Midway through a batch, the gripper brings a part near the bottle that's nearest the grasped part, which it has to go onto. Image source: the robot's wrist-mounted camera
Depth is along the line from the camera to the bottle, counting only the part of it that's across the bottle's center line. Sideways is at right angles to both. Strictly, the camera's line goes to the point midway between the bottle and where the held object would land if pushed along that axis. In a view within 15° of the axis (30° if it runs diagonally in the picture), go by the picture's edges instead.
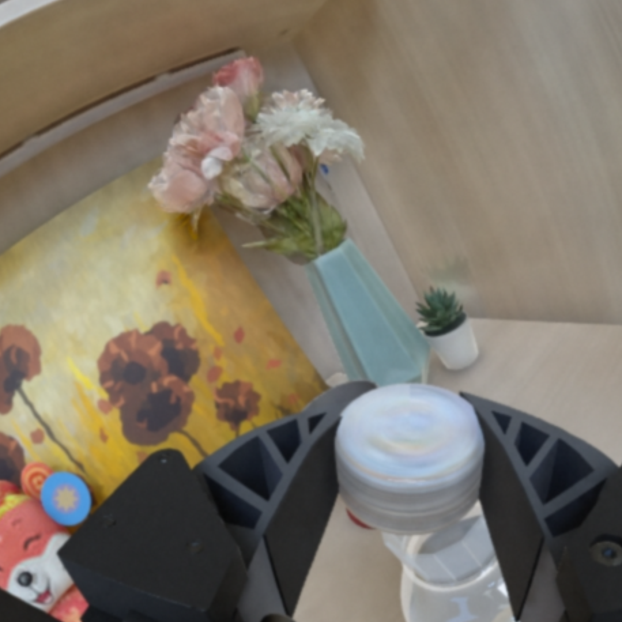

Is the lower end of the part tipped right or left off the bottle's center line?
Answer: Left
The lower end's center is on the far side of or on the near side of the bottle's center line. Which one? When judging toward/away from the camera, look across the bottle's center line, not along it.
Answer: Far side
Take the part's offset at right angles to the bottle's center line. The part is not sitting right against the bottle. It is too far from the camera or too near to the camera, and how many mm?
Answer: Too far from the camera, by 2.0 mm.
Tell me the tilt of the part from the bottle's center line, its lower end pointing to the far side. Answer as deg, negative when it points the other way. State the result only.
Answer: 13
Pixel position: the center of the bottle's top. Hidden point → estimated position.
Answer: [431, 509]
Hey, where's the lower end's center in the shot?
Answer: [409, 477]
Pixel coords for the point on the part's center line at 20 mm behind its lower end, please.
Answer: [410, 427]
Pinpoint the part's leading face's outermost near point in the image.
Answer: [441, 531]
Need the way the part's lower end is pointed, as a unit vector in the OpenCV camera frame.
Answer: [0.00, 0.92, 0.39]
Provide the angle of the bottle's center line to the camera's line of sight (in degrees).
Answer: 43 deg
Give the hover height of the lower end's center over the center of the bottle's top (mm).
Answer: 14.5 mm
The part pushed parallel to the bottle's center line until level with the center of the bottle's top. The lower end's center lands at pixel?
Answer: [429, 505]
